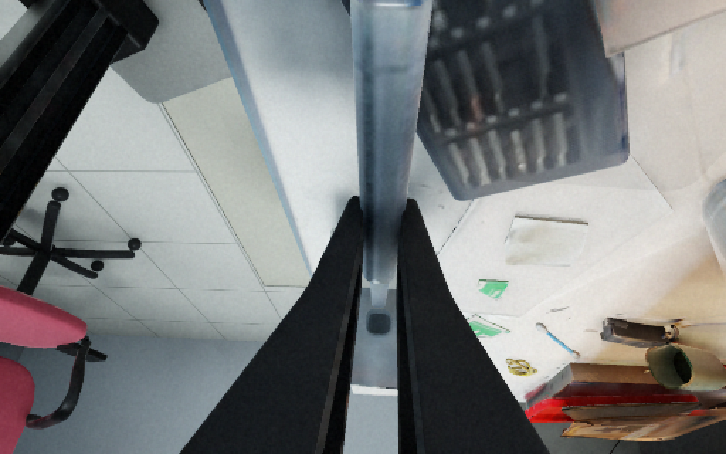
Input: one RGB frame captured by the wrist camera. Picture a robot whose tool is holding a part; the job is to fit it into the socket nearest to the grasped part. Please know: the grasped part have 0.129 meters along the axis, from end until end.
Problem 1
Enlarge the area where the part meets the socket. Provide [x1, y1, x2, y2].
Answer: [290, 240, 440, 390]
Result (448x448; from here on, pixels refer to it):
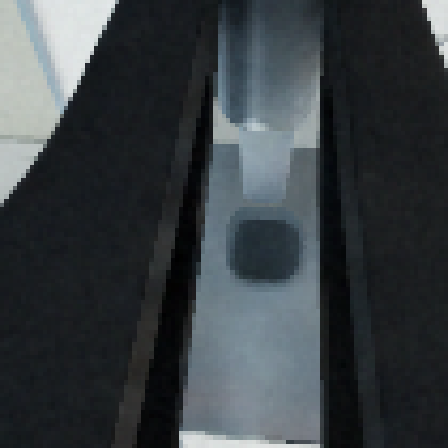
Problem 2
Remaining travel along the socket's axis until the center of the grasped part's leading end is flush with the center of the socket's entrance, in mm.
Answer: Hard to tell when looking along the axis: about 2 to 21 mm. A look from the side would settle it.
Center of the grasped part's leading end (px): [264, 184]
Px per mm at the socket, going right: 7.5
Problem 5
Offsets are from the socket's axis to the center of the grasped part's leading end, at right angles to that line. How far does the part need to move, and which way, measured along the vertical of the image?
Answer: 6 mm toward the bottom
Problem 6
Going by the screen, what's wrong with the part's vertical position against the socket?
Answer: It's high
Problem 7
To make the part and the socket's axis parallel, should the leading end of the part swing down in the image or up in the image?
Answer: Up
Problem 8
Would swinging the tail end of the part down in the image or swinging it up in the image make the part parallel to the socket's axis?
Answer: Down
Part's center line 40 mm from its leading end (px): [270, 56]
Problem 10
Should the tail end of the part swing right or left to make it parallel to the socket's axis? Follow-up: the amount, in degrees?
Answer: Left, 2°
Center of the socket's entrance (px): [263, 243]
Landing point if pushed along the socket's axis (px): [265, 198]
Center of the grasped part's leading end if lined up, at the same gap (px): [262, 232]
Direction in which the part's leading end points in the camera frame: [0.02, 0.47, 0.88]
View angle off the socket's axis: 6°
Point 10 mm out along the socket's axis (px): [262, 235]
